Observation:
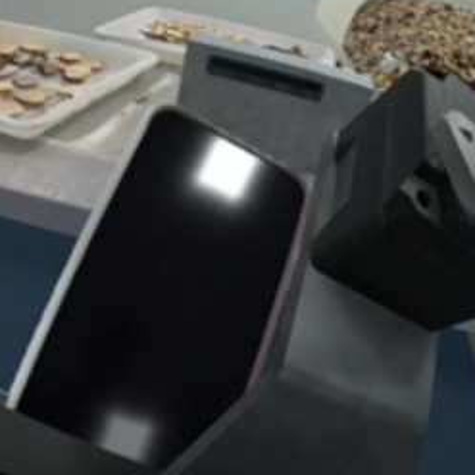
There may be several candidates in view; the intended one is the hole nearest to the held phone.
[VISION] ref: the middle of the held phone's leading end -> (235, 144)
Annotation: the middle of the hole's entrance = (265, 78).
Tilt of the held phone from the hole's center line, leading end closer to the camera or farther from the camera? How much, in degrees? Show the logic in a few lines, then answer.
If it were straight, the held phone would be seen about 26° from end-on
It's seen about 55° from end-on
Its tail end leans 55 - 26 = 29° farther from the camera, so its leading end points closer to the camera
=> Closer, 29°
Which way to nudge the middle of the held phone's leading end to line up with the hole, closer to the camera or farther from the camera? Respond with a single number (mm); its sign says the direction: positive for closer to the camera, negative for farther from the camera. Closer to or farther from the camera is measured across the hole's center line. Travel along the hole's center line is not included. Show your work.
Leading end at (235, 144), hole at (265, 78)
Gap along the axis ≈ 133.7 mm
Pushed straight in, it lands at (260, 64)
Its miss has a component of 12.0 px closer to the camera
Scale that way ≈ 1.38 px/mm
Offset = 12.0 / 1.38 = 8.7 mm
=> -8.7
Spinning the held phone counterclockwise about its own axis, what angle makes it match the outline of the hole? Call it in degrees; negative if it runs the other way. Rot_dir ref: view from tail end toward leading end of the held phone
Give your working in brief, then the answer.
Across its leading end, its midline runs from (164, 105) to (301, 181)
Matched to the hole, that would run from (161, 121) to (311, 169)
So it's rolled about 20° clockwise
=> 20
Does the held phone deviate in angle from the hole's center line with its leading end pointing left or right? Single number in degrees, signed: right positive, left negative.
4
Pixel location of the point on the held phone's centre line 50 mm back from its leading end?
(194, 246)
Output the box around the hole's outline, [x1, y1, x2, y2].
[204, 54, 326, 103]
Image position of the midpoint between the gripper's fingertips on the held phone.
(110, 457)
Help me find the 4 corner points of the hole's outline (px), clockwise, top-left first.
(208, 54), (326, 84), (320, 103), (204, 73)
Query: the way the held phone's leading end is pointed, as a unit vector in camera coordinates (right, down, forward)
[0.33, -0.85, 0.41]
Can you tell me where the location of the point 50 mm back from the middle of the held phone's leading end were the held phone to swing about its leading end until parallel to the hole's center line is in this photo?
(216, 205)
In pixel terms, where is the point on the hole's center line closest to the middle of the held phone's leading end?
(242, 165)
